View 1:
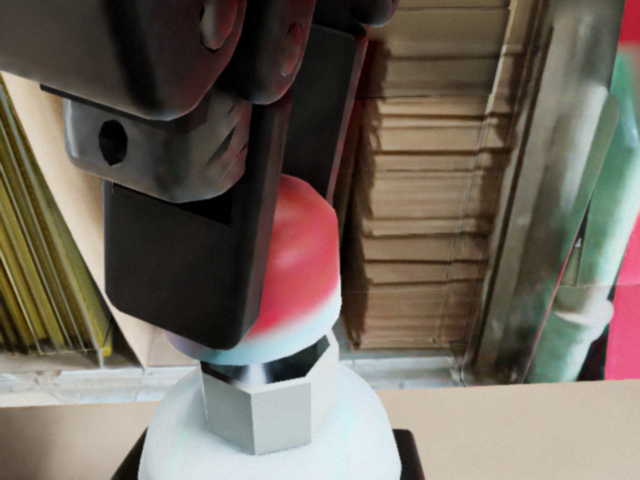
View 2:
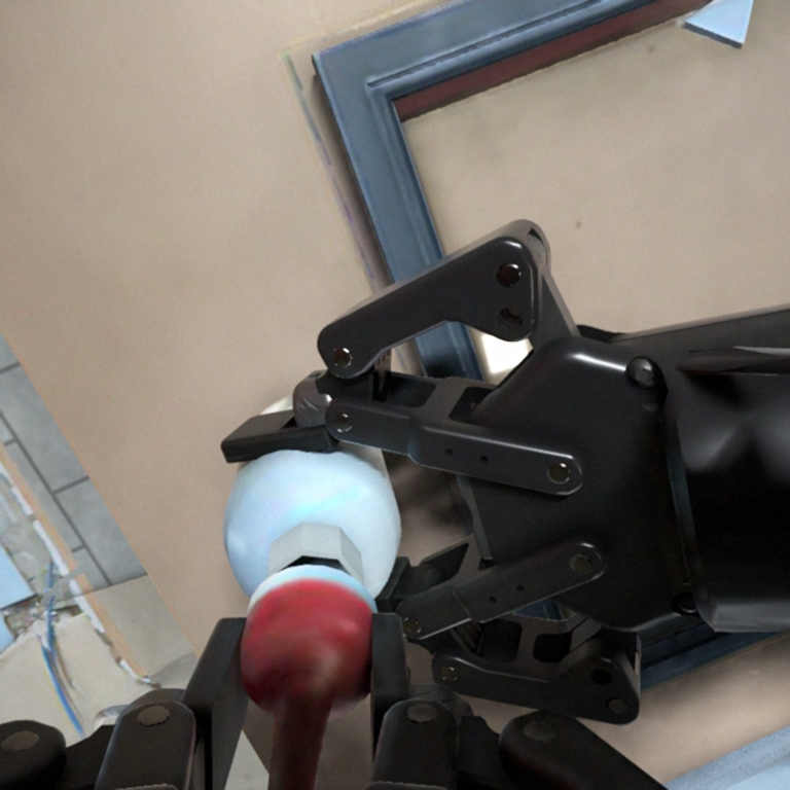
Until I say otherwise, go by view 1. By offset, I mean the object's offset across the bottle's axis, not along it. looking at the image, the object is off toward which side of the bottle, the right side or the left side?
the left side
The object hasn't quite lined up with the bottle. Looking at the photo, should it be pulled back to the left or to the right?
It should be pulled back to the right.
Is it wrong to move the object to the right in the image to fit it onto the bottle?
No
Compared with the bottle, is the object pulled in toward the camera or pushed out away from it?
Pushed out
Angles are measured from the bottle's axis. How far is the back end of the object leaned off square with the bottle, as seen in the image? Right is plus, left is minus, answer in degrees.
-2°
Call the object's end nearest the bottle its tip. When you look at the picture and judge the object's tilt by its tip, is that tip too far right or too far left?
The tip is too far right.
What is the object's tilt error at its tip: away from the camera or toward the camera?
The tip is off by 6° toward the camera.
